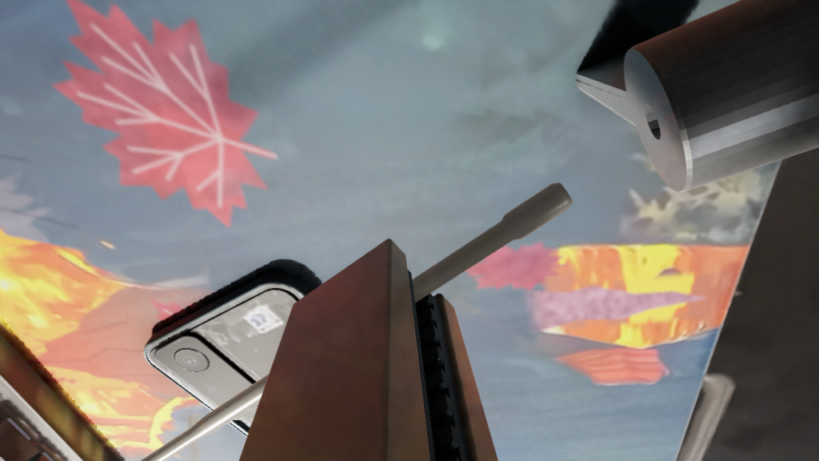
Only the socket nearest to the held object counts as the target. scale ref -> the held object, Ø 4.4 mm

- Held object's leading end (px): [566, 191]
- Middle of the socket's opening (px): [652, 121]
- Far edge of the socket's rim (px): [648, 124]
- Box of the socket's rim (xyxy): [644, 103, 660, 139]
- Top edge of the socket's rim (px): [645, 103]
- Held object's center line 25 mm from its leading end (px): [426, 283]
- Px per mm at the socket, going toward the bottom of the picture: 7.6
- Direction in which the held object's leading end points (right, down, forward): [0.80, -0.55, -0.24]
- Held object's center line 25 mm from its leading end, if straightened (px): [410, 247]
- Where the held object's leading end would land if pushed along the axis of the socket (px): [660, 158]
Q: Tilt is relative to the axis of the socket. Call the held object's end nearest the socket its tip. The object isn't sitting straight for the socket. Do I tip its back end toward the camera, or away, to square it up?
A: Away
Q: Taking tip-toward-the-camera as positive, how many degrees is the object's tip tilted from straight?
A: -2 degrees
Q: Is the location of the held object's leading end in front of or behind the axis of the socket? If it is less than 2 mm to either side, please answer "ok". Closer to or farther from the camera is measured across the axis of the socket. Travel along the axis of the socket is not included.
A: Behind
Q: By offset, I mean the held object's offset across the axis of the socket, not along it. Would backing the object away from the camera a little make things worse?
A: Yes
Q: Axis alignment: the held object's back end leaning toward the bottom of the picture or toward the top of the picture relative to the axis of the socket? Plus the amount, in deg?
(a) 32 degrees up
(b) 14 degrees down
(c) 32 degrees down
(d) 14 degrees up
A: b
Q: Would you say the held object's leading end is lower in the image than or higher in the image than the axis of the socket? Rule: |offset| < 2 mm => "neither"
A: Lower
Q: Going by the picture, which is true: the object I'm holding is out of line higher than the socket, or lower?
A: lower
